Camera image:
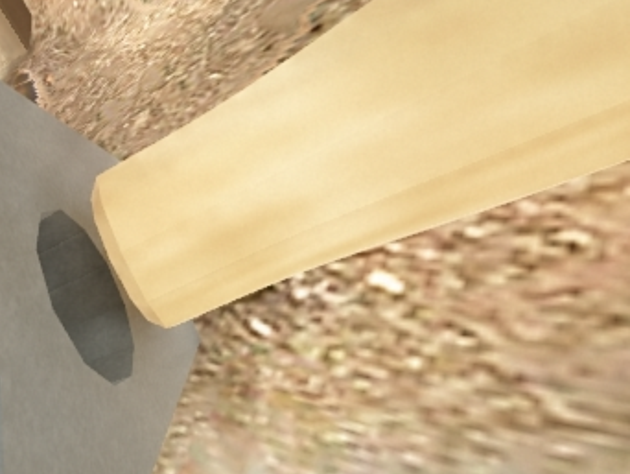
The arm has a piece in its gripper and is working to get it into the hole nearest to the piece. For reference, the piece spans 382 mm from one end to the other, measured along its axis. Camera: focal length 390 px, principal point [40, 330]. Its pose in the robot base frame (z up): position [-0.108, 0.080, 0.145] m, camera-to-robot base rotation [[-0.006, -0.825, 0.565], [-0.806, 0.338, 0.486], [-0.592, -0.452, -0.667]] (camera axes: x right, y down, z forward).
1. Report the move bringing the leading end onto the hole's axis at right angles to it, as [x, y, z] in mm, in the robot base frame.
[-8.9, 0.0, 4.0]
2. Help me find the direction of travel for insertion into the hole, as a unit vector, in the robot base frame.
[0.00, 1.00, 0.00]
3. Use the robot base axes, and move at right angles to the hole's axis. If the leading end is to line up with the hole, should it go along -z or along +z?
+z
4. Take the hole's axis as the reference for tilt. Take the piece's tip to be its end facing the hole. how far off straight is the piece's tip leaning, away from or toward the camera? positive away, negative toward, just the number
-4°
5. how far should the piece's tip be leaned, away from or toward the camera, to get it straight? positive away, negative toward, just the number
+4°
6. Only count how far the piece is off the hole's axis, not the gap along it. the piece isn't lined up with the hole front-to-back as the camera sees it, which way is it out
back, away from the camera
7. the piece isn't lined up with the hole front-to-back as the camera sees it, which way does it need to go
forward, toward the camera
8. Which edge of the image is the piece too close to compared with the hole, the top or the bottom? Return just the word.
top
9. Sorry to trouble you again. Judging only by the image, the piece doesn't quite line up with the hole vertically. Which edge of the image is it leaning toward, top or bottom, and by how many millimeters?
Top, 3.6 mm
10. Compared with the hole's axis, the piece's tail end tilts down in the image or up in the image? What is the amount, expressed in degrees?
Up, 2 degrees
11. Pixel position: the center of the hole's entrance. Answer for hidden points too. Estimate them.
[91, 294]
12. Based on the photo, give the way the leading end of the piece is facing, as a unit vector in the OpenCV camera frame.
[-0.82, 0.38, 0.42]
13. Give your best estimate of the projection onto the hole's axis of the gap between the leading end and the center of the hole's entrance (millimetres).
6.1 mm
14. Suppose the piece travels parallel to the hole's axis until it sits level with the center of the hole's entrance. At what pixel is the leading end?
[98, 271]
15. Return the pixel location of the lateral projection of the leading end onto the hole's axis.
[121, 281]
